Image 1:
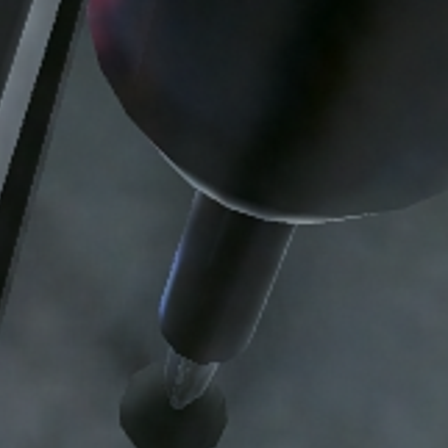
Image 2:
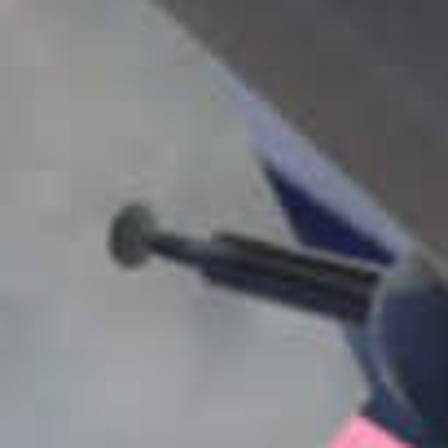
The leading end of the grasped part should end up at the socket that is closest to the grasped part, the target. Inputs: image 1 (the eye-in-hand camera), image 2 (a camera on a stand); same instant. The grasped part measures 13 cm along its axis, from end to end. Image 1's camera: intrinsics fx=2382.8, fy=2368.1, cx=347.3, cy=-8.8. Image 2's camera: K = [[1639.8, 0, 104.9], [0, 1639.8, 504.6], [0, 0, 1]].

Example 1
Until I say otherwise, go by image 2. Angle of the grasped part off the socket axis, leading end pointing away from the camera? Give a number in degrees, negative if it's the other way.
-1

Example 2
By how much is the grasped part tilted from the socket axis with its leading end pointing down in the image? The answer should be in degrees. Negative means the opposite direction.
0
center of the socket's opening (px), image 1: [173, 410]
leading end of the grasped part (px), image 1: [177, 402]
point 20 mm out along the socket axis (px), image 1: [238, 244]
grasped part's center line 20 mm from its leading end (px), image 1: [240, 226]
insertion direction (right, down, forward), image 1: [-0.22, 0.54, 0.81]
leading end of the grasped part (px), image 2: [142, 239]
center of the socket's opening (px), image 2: [134, 236]
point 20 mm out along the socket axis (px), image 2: [298, 276]
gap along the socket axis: 0.001 m
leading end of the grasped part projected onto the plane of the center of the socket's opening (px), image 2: [134, 237]
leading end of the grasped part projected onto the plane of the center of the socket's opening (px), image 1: [174, 410]
